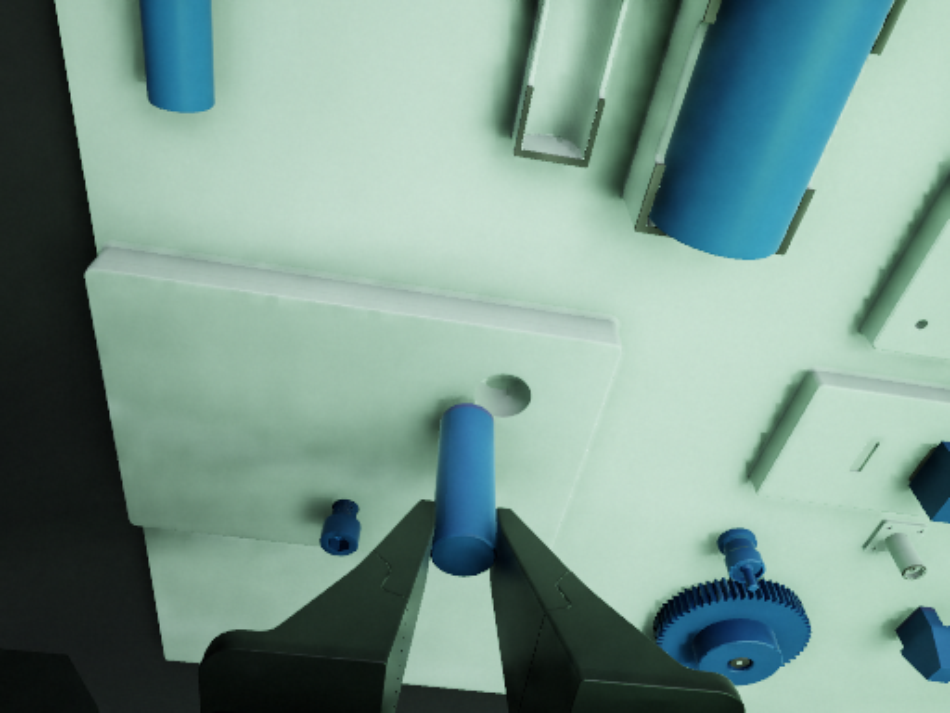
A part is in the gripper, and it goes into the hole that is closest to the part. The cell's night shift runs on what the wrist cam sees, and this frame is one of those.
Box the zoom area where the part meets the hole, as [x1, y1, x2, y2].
[320, 330, 630, 640]
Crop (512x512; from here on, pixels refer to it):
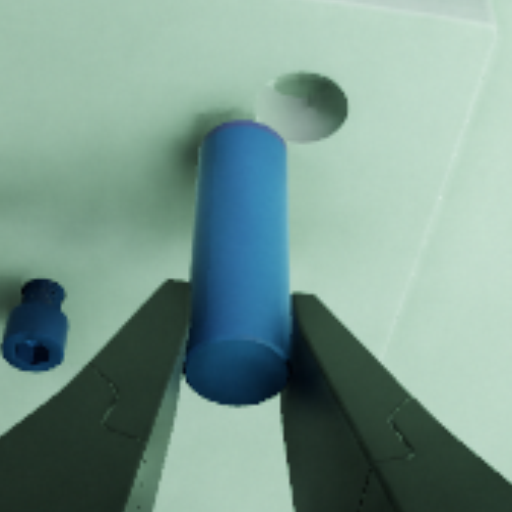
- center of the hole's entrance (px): (301, 109)
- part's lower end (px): (243, 152)
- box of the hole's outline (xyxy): [255, 72, 347, 143]
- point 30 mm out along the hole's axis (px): (304, 228)
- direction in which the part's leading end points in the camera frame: [0.01, -0.58, 0.82]
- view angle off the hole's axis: 40°
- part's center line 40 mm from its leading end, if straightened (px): (237, 329)
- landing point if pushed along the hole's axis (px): (244, 126)
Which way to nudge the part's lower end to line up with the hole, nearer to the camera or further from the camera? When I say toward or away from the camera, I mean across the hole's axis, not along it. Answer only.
nearer
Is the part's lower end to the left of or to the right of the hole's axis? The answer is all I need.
left
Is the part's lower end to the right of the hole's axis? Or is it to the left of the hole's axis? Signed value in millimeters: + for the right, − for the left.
-10.6
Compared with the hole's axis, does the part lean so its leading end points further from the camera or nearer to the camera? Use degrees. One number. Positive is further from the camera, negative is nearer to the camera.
+1
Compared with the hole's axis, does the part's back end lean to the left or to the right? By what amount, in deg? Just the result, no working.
0°
